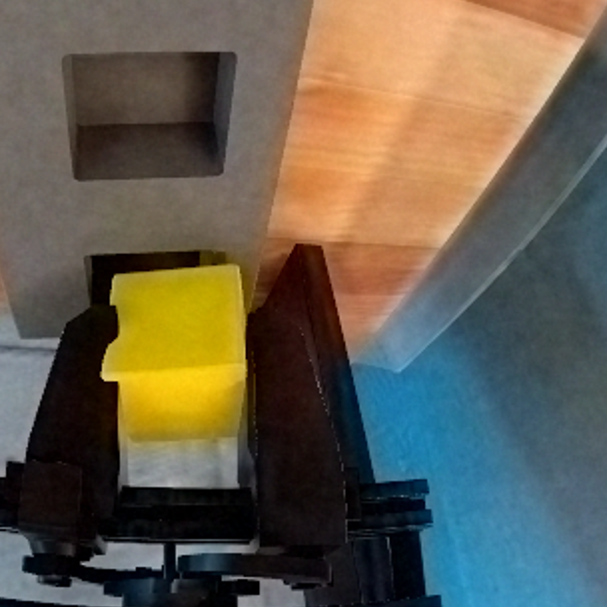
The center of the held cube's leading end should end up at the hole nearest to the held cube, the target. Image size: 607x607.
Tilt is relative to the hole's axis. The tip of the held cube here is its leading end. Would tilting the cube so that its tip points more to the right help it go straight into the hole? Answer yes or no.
no
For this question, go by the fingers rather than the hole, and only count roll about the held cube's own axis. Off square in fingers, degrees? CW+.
-9°
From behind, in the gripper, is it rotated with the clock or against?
against
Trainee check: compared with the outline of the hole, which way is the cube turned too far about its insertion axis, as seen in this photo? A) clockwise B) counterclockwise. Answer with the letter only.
B
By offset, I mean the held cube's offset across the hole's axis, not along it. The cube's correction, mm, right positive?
-8 mm
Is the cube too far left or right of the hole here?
right
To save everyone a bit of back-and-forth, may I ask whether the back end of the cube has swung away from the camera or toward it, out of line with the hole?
Toward
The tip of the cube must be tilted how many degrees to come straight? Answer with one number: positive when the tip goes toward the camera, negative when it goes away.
+7°
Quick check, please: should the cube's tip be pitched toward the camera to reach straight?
Yes
